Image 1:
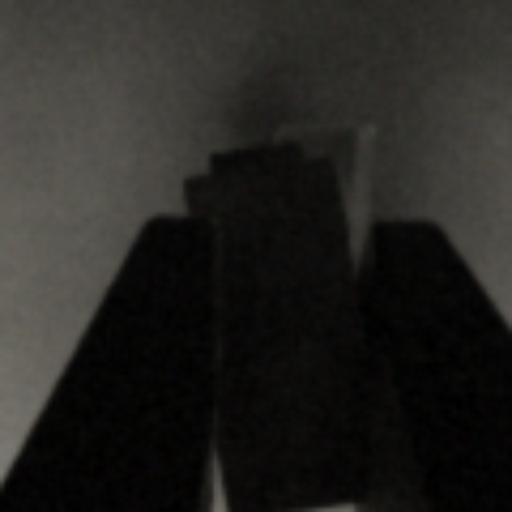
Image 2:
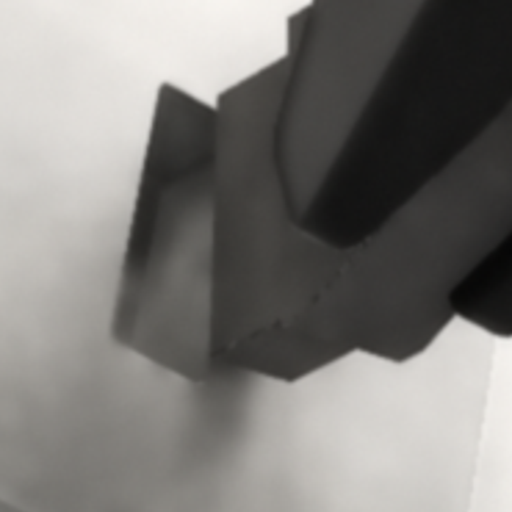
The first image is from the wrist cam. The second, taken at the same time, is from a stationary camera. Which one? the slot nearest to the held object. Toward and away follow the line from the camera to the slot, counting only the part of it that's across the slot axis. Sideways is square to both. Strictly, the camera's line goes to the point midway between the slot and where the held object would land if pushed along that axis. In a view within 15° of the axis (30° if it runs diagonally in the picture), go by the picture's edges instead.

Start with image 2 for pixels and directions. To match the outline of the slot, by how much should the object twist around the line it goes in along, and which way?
Clockwise, 10°.
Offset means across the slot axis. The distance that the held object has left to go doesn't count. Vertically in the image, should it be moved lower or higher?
Higher
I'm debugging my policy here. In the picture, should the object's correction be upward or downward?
Upward
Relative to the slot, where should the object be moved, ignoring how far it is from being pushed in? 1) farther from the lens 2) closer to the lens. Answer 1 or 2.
2
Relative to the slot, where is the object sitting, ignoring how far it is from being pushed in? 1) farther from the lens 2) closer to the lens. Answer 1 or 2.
1
